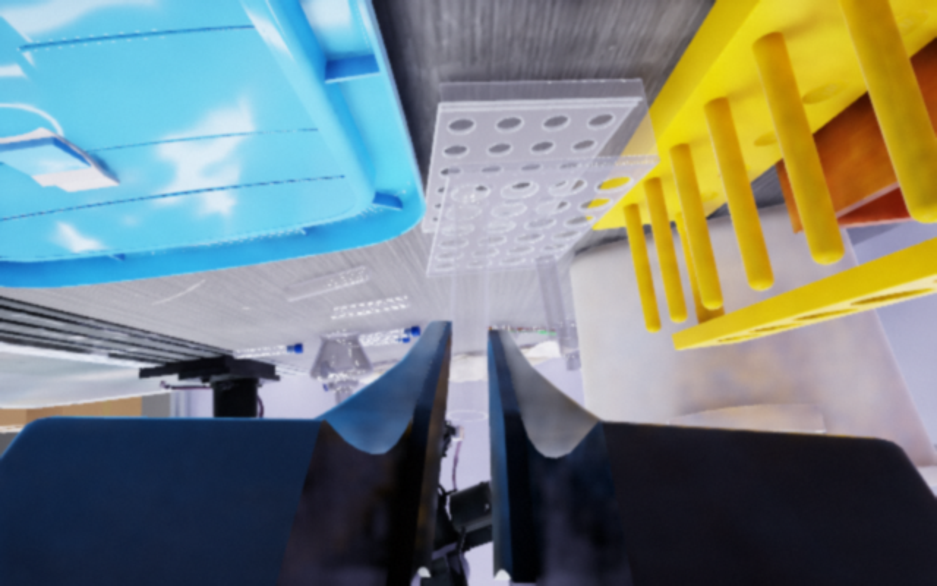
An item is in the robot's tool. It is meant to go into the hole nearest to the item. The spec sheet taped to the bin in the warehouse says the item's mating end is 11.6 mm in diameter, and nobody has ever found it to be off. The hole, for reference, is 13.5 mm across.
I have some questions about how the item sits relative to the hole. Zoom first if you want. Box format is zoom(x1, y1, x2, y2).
zoom(380, 140, 540, 300)
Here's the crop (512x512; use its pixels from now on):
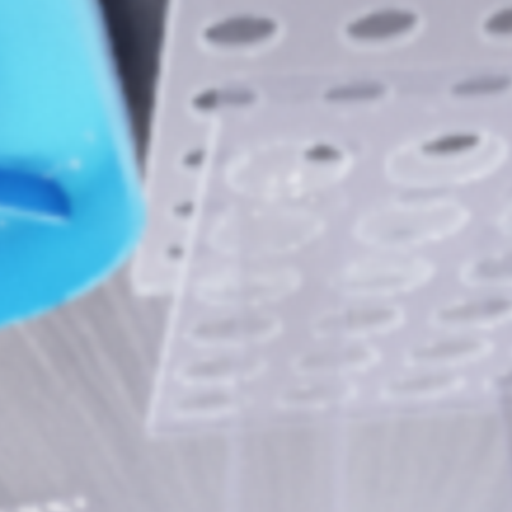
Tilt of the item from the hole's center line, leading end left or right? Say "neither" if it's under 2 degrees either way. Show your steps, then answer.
Leading end at (294,173)
30 mm back along its center line: (288,408)
If it were straight, that would be at (329,435)
The difference has a component of 36.0 px left
At about 9.67 px/mm, that's 36.0 / 9.67 = 3.7 mm
Its rear end leans asin(3.7 / 30) = 7° that way, so its leading end points right
So: right
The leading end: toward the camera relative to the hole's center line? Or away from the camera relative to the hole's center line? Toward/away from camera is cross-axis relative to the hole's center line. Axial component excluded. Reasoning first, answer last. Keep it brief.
Leading end at (294,173), hole at (288,170)
Gap along the axis ≈ 3.0 mm
Pushed straight in, it lands at (290,147)
Its miss has a component of 22.1 px toward the camera
Scale that way ≈ 3.69 px/mm
Offset = 22.1 / 3.69 = 6.0 mm
So: toward
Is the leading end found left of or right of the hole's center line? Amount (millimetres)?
right, 0.6 mm
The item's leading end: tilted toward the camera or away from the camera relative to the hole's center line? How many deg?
away, 16 degrees
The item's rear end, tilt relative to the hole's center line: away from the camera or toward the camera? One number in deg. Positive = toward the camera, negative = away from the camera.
16
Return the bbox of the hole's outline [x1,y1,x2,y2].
[229, 144, 348, 195]
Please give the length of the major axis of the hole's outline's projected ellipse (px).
120 px
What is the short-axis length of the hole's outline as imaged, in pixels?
49 px
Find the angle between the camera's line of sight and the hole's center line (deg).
66 degrees
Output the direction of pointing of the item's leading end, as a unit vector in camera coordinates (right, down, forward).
[0.02, -0.88, 0.47]
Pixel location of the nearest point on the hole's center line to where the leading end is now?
(291,195)
